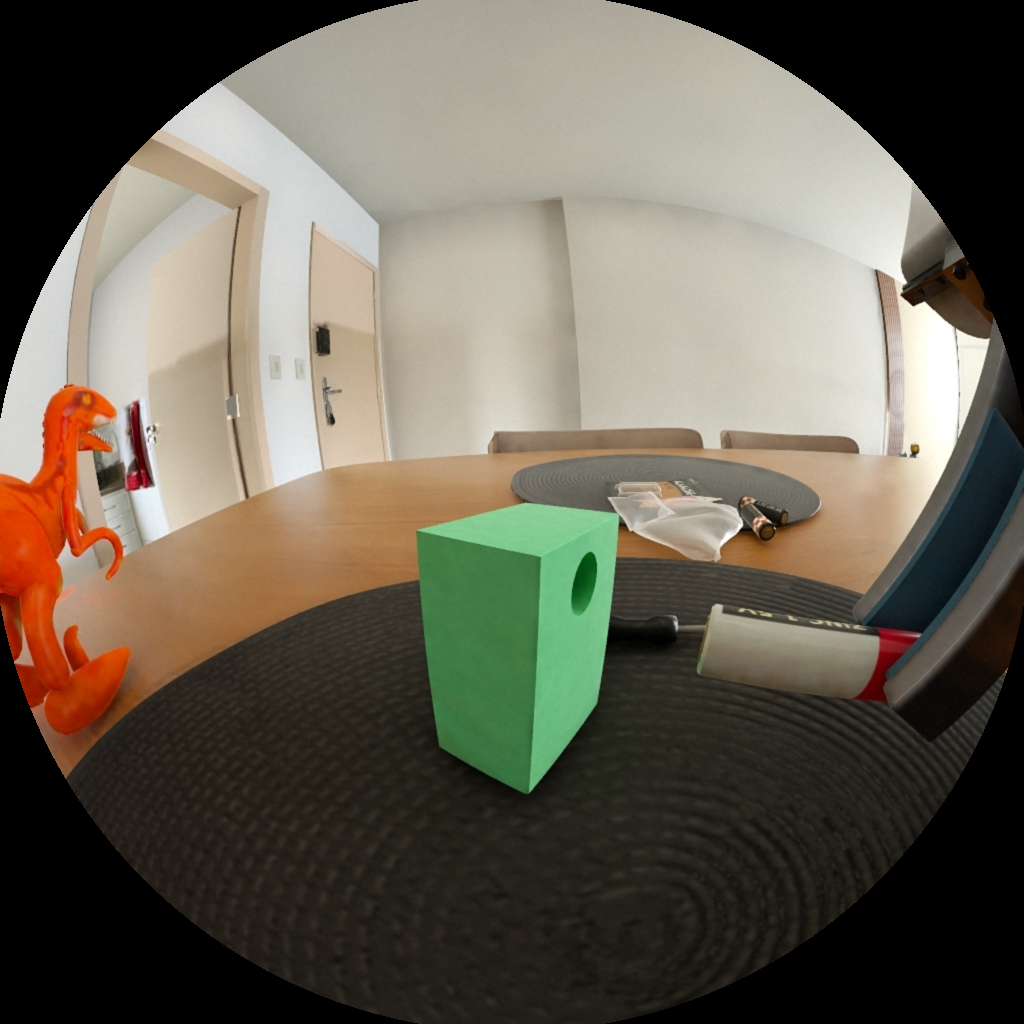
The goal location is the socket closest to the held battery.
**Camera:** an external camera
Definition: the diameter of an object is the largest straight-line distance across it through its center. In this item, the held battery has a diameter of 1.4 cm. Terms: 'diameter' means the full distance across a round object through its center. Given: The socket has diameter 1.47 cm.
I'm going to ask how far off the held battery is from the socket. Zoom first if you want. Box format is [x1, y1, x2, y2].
[450, 310, 940, 800]
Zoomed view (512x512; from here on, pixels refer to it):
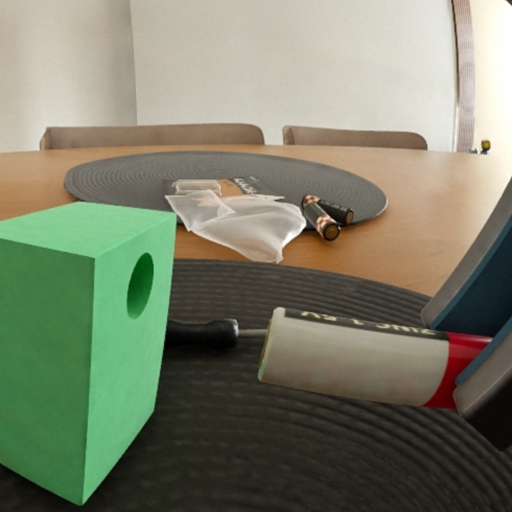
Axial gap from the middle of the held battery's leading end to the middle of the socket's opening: 28.1 mm

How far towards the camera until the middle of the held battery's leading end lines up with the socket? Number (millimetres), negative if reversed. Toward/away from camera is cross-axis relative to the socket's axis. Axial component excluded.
-3.2

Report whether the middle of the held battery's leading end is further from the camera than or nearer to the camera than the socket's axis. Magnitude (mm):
3.2 mm nearer
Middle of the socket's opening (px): (141,286)

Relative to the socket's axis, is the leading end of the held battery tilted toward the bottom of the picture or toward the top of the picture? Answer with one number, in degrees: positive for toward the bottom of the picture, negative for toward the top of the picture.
0
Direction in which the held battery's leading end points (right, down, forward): [-0.83, -0.12, 0.54]
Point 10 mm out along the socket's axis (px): (185,295)
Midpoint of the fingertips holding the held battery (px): (464,375)
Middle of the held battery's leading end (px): (264,343)
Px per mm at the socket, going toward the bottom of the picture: 4.6

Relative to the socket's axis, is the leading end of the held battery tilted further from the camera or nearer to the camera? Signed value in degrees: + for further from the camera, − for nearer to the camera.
0
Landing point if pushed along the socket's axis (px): (129,313)
